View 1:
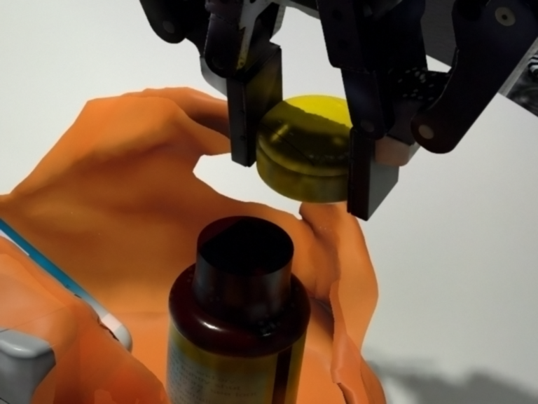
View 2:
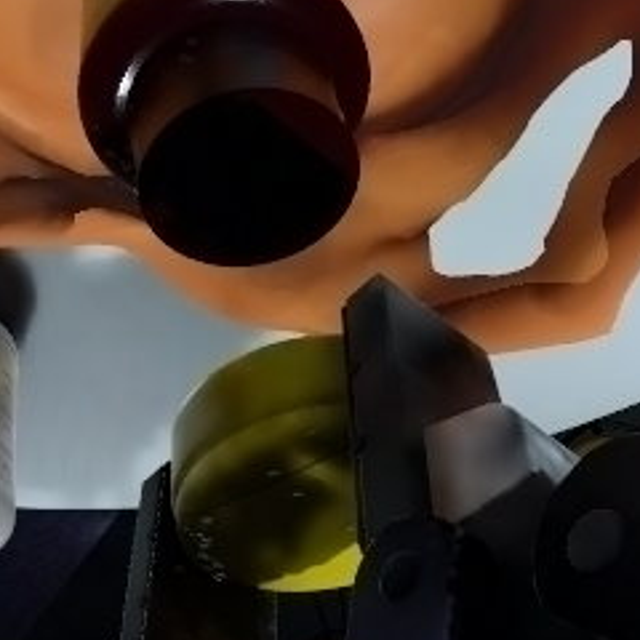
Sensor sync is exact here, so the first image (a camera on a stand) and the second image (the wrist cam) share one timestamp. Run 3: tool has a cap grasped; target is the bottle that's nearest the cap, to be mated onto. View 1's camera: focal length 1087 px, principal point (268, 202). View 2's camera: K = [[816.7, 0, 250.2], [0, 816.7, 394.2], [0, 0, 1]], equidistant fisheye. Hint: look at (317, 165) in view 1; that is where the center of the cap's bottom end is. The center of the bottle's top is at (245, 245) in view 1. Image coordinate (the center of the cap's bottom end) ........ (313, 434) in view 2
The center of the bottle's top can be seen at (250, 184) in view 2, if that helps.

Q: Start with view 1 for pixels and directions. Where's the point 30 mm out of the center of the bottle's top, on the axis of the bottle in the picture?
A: (252, 171)
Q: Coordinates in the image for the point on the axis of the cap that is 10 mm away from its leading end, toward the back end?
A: (319, 140)
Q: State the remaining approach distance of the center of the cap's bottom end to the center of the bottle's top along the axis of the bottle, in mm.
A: 30.0 mm
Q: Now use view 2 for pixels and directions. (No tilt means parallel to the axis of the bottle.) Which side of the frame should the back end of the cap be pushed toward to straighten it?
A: Right
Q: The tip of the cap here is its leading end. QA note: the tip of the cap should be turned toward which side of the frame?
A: Left
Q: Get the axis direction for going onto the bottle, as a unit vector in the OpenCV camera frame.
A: [-0.16, -0.78, 0.61]
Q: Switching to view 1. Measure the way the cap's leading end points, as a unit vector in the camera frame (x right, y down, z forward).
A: [-0.05, 0.77, 0.63]
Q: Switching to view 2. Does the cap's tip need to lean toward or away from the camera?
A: It needs to lean toward the camera.
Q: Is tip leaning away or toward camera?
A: away
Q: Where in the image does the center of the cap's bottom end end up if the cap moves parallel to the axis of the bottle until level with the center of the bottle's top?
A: (275, 286)
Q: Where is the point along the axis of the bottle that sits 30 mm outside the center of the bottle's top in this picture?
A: (290, 335)
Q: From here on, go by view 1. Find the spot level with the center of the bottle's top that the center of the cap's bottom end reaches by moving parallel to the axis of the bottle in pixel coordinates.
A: (307, 237)
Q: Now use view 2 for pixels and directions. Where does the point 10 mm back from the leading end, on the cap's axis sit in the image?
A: (324, 493)
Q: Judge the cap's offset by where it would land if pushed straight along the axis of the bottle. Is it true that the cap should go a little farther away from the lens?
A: No
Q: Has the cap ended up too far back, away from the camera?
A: Yes
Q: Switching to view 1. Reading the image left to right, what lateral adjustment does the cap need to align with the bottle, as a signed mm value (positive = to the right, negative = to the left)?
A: -20.4 mm
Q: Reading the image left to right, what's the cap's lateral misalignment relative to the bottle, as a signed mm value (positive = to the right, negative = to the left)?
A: +20.4 mm
